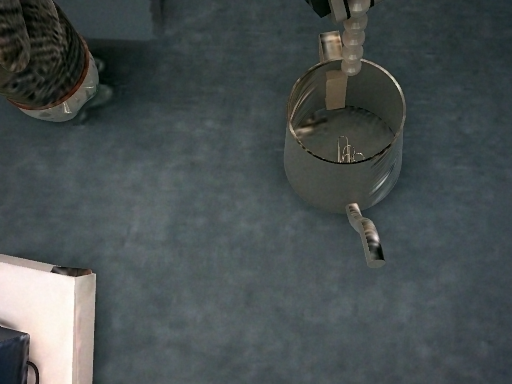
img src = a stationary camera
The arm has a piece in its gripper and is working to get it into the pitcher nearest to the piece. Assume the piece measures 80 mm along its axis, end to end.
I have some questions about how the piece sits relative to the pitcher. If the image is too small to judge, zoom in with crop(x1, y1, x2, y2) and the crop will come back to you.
crop(232, 20, 512, 300)
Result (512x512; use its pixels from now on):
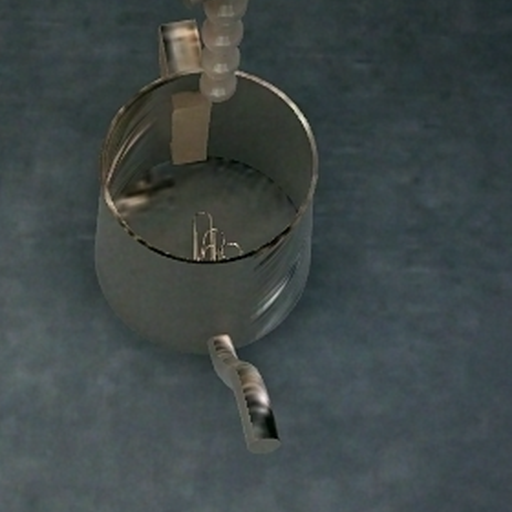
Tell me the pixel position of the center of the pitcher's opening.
(207, 163)
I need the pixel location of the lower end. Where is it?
(217, 86)
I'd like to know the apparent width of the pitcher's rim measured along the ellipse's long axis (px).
208
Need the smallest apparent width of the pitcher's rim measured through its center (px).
187
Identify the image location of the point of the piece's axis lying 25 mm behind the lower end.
(221, 48)
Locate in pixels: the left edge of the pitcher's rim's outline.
(104, 157)
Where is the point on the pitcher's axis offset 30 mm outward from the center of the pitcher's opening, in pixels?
(210, 113)
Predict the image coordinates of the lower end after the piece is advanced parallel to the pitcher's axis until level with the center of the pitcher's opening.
(217, 87)
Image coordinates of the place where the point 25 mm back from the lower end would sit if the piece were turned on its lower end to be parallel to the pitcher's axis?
(221, 39)
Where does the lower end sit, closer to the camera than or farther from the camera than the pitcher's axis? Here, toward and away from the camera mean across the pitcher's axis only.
farther
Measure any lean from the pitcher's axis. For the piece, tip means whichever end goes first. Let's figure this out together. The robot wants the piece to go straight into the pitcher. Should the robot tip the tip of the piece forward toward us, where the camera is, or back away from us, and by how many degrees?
Forward toward us, 6 degrees.
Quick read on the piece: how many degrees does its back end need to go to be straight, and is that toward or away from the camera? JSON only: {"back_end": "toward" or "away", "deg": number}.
{"back_end": "away", "deg": 6}
